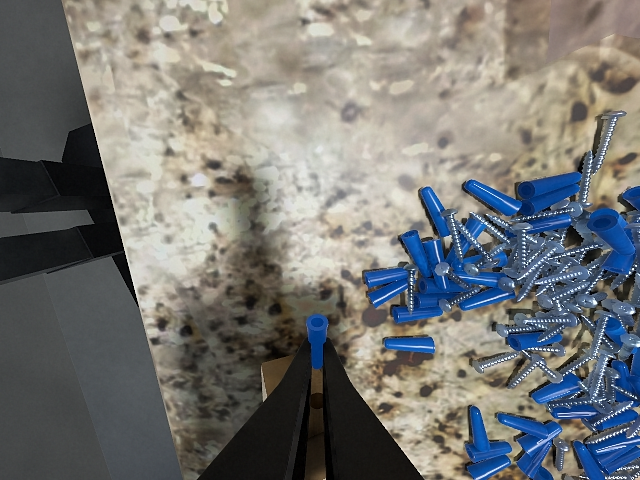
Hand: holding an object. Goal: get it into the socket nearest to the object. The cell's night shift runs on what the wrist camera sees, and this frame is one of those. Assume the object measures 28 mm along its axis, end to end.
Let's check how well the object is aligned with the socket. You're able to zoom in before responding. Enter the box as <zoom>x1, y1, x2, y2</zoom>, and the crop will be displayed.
<zoom>240, 290, 380, 430</zoom>
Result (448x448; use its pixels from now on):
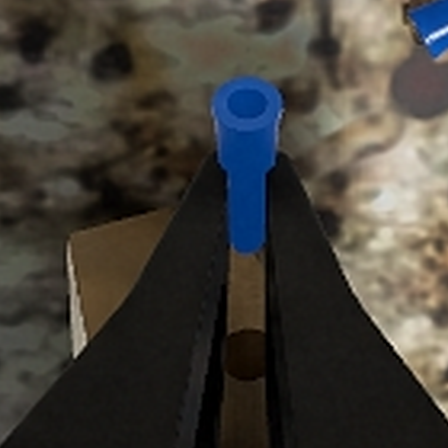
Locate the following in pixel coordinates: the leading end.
(246,241)
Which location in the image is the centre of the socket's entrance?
(248,353)
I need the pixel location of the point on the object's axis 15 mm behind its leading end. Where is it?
(247,171)
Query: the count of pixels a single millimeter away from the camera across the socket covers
6.1
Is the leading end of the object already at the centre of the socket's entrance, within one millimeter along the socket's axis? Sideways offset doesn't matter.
no
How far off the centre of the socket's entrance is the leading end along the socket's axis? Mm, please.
16.7 mm
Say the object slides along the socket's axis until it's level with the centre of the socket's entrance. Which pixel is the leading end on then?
(246,336)
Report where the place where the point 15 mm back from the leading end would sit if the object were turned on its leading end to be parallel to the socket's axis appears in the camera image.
(247,151)
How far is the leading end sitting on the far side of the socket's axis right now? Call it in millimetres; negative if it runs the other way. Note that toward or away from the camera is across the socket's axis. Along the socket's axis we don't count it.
3.0
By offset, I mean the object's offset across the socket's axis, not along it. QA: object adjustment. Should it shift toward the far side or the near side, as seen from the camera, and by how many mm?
Near side, 3.0 mm
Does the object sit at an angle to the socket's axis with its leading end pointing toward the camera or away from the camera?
away
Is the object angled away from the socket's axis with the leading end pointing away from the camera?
yes
